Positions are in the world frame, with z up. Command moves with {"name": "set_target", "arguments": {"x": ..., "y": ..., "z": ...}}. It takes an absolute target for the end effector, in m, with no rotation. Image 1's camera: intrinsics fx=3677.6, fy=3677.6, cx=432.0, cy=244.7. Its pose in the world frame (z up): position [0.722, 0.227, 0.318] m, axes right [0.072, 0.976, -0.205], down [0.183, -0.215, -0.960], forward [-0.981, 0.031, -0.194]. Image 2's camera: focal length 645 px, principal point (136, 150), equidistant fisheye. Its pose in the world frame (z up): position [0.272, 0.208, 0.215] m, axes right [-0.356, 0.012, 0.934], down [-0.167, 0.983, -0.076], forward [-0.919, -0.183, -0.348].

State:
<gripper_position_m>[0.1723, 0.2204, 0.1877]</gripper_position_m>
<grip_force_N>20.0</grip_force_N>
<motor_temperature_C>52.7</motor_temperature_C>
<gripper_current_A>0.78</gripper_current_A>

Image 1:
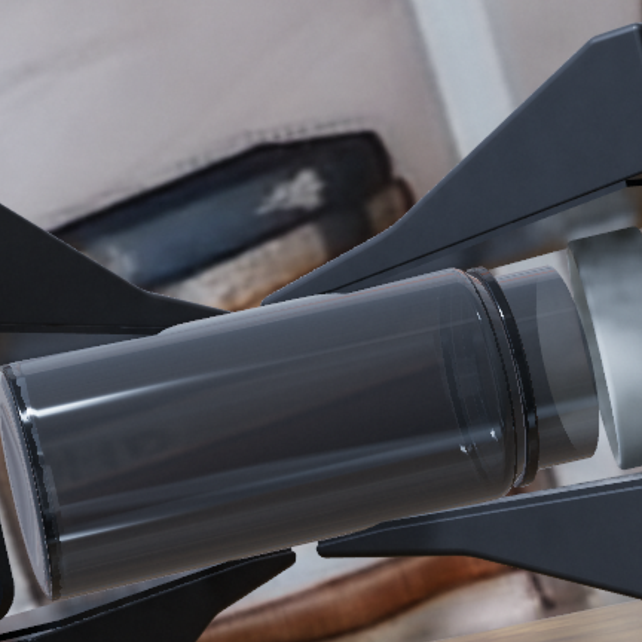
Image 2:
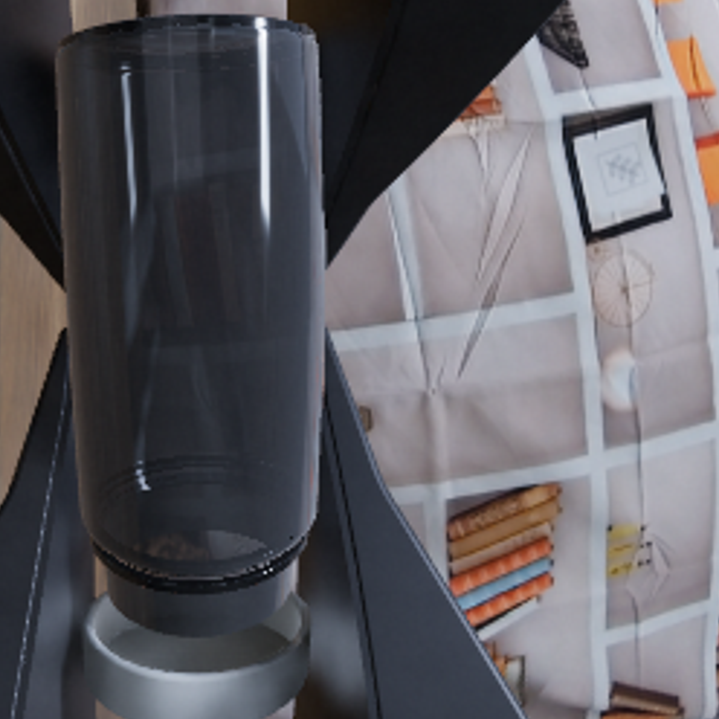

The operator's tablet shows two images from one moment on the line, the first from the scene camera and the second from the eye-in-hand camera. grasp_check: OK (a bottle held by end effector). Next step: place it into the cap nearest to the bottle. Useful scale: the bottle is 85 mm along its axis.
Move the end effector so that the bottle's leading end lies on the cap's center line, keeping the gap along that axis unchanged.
{"name": "set_target", "arguments": {"x": 0.1788, "y": 0.2204, "z": 0.1892}}
